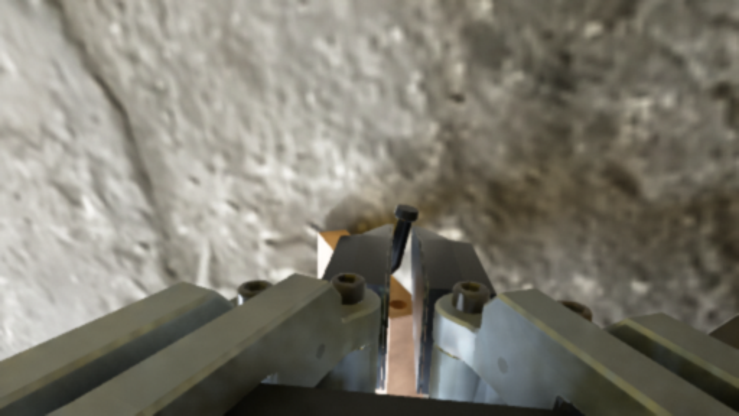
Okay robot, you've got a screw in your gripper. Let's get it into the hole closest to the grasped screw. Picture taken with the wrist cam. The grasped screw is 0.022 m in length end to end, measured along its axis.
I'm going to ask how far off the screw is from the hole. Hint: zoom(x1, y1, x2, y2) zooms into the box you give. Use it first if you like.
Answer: zoom(290, 190, 460, 360)
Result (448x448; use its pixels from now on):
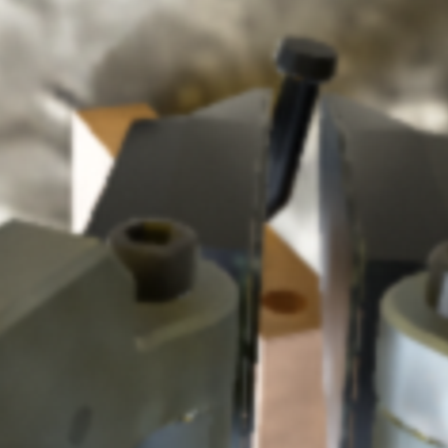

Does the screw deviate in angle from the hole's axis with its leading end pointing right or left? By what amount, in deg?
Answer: 11° left

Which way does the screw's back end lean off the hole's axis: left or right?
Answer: right

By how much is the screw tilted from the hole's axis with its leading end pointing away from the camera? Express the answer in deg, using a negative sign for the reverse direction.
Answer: 0

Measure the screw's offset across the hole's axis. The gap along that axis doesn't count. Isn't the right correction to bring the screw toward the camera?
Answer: Yes

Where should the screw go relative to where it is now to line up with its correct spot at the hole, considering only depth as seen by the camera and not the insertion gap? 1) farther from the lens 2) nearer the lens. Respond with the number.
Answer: 2

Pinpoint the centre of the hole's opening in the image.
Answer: (284, 301)

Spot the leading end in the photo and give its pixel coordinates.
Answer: (265, 220)

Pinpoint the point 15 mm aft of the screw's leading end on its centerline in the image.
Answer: (295, 104)

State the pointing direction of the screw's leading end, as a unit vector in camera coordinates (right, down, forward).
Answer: [-0.21, 0.93, 0.30]

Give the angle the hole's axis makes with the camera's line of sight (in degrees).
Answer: 61

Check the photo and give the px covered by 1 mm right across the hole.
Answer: 9.0

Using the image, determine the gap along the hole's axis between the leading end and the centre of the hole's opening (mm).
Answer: 4.9

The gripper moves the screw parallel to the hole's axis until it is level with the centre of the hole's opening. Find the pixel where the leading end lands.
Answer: (263, 257)

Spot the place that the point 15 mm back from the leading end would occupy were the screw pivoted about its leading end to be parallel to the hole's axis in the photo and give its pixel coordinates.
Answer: (270, 100)
